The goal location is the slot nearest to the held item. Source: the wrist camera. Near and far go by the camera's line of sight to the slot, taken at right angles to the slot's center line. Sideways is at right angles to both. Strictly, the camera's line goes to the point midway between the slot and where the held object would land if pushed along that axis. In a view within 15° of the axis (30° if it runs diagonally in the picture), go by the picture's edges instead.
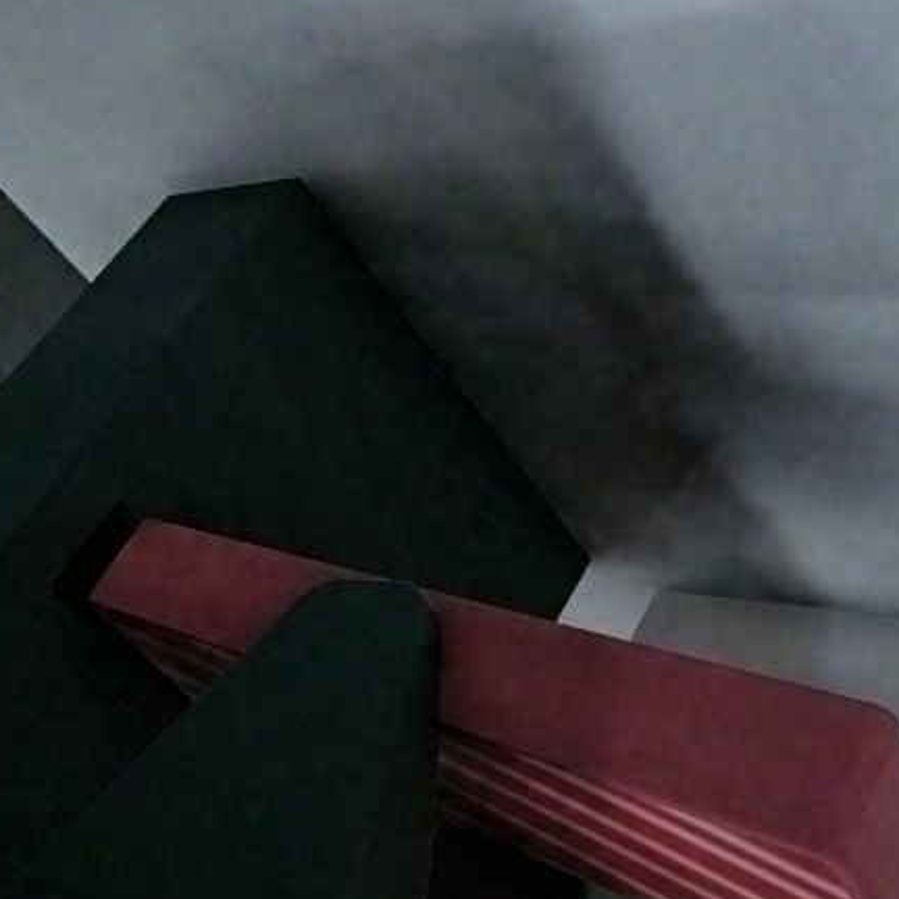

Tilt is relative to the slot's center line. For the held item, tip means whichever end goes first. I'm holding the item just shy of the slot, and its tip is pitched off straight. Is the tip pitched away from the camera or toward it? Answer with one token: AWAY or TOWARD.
TOWARD
